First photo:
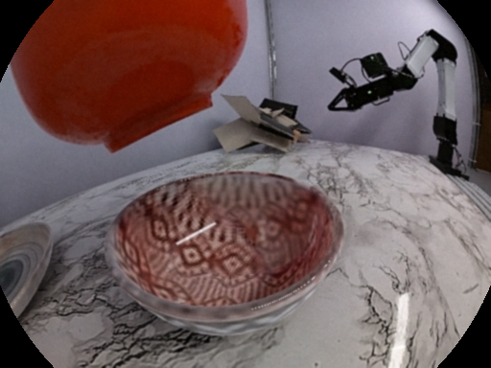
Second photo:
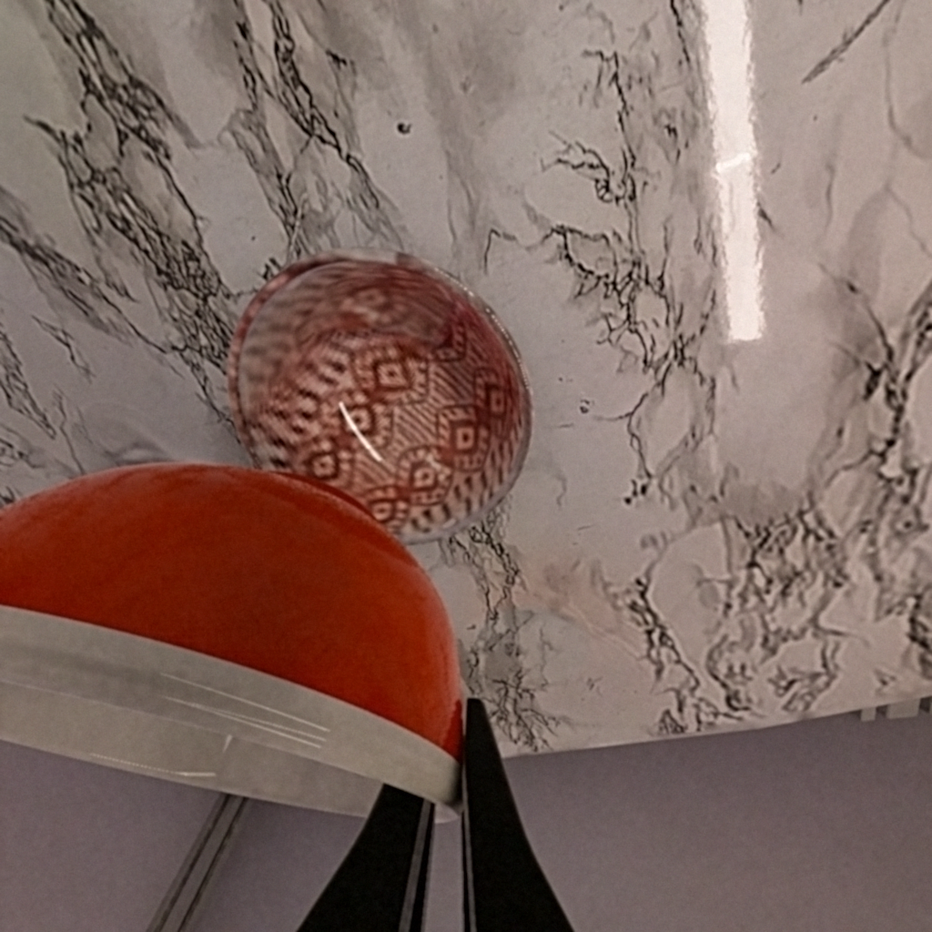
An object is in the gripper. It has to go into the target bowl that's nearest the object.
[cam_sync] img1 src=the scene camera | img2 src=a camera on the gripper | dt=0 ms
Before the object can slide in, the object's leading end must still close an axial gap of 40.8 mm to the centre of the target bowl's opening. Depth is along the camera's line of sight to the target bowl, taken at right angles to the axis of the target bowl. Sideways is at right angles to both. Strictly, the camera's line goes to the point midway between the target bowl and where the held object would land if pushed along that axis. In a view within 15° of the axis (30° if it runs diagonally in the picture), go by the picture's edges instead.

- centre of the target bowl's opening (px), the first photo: (219, 205)
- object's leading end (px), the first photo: (161, 128)
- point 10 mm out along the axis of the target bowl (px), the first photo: (217, 187)
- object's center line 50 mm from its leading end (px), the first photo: (129, 40)
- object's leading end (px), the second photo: (308, 529)
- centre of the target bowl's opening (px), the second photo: (377, 424)
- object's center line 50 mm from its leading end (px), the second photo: (212, 707)
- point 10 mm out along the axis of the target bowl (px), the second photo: (369, 433)
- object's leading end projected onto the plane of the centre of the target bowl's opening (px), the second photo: (352, 471)
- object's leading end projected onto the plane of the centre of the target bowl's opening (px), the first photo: (174, 206)

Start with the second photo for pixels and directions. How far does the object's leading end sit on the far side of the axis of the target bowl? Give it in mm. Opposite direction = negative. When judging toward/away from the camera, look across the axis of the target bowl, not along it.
24

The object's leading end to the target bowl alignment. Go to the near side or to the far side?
near side

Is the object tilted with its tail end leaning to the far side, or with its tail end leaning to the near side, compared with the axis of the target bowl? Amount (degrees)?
far side, 14°

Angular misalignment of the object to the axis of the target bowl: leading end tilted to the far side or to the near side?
near side

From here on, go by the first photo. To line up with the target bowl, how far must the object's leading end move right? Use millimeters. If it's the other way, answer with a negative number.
23
